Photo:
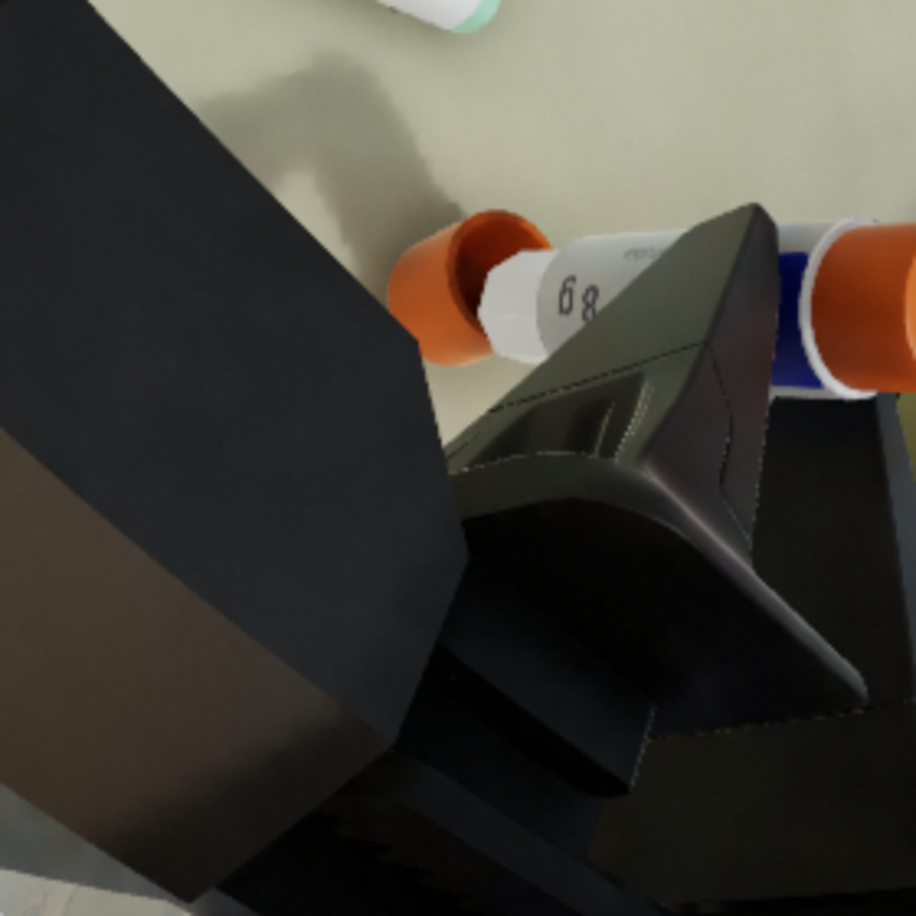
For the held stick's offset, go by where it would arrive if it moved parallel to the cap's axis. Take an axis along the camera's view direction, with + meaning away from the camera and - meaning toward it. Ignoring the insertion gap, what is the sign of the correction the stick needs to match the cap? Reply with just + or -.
+
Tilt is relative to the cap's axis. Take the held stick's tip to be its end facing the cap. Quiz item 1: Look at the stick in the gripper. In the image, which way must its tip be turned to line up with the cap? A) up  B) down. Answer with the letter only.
B
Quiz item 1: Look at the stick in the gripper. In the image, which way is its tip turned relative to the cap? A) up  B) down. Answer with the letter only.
A
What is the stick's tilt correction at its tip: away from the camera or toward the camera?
The tip needs 4° toward the camera.
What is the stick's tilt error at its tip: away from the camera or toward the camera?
The tip is off by 4° away from the camera.
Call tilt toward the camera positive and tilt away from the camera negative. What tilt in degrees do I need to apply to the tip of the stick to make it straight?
+4°
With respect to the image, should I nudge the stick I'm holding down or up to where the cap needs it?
up
